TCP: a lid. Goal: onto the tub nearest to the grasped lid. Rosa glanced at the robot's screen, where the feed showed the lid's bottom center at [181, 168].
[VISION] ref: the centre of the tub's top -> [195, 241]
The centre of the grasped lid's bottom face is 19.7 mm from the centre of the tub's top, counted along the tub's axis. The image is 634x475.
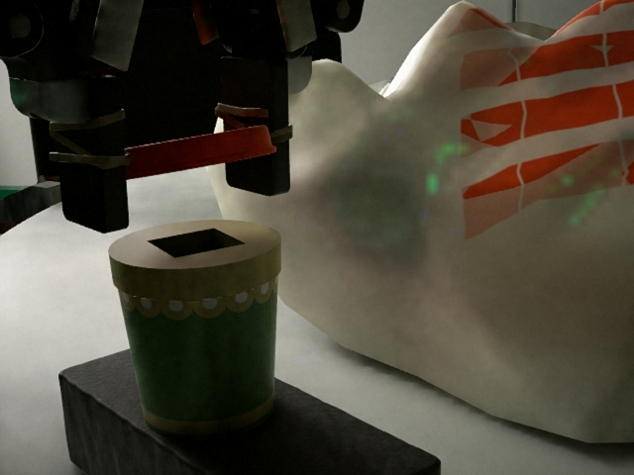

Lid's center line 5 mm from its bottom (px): [178, 149]
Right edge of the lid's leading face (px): [276, 151]
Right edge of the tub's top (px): [280, 233]
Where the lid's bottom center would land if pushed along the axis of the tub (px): [188, 238]
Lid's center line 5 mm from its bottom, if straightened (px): [179, 149]
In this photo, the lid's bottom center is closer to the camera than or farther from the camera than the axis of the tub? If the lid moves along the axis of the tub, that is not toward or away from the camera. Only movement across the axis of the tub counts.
Farther
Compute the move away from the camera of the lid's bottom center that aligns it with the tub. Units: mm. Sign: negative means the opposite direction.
-4
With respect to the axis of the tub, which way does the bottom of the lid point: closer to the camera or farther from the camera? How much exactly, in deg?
Closer, 10.2°
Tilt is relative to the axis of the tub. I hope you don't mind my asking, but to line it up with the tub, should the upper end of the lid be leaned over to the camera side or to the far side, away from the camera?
Camera side
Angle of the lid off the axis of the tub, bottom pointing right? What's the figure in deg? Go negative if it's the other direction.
5.4
